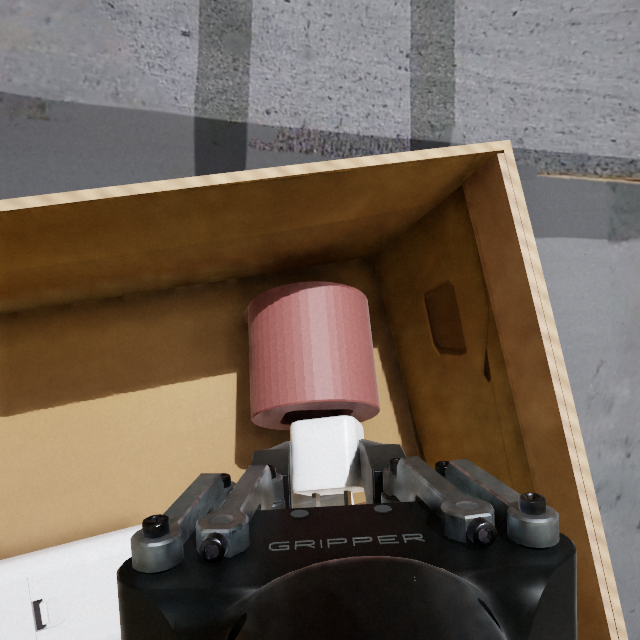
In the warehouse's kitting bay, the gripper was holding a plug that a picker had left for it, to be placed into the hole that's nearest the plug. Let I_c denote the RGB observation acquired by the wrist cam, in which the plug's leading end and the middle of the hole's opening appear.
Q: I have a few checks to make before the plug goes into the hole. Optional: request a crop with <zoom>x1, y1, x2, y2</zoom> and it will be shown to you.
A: <zoom>210, 390, 400, 580</zoom>
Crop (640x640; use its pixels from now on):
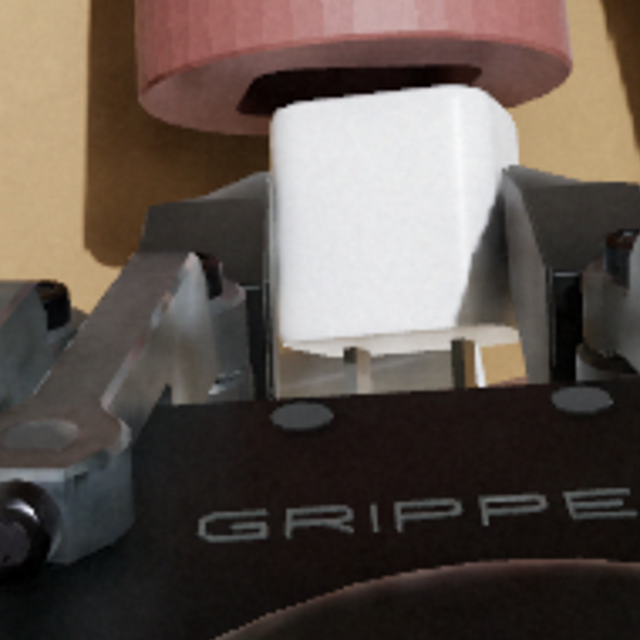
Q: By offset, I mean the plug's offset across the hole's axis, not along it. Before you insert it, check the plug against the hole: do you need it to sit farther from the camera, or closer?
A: Farther
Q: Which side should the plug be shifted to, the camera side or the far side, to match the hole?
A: The far side, 6.3 mm.
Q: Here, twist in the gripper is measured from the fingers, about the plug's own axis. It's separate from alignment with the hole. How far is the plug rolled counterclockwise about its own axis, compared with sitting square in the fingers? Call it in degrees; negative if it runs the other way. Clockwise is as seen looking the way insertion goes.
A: 17
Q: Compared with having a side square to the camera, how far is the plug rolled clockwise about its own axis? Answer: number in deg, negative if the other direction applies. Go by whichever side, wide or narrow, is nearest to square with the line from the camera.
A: -14
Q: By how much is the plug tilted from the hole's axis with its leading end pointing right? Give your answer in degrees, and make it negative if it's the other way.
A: 1
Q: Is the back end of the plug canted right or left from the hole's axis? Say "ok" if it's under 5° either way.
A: ok
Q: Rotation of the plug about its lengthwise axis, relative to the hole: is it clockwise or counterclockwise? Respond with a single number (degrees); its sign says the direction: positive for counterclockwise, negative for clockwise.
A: 27
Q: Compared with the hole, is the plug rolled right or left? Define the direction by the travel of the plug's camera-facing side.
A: Left
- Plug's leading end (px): (393, 108)
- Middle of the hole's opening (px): (356, 91)
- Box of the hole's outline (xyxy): [229, 63, 493, 117]
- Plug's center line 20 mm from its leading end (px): (404, 277)
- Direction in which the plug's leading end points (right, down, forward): [-0.06, -0.93, 0.37]
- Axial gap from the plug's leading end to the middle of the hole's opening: 3.8 mm
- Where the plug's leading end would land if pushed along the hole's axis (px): (391, 77)
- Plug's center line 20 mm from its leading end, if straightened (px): (407, 277)
